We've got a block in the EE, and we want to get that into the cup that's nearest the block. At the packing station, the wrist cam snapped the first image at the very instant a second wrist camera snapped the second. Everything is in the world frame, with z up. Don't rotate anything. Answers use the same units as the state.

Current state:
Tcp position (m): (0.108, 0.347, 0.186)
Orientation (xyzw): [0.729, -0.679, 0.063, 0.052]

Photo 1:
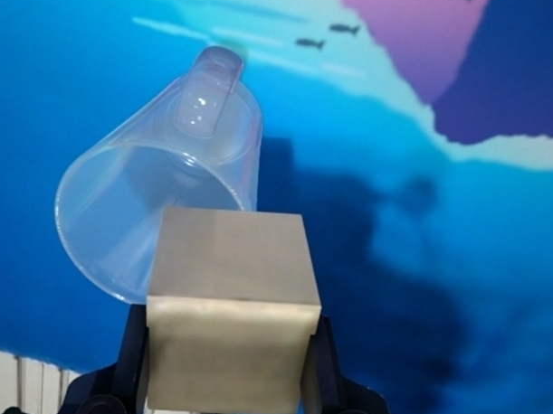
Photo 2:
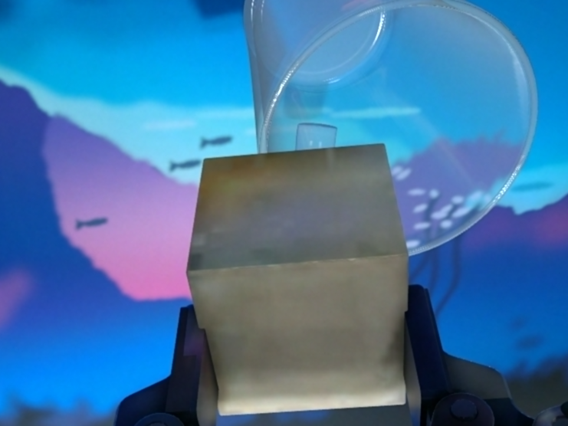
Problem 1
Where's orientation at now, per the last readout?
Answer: [0.729, -0.679, 0.063, 0.052]
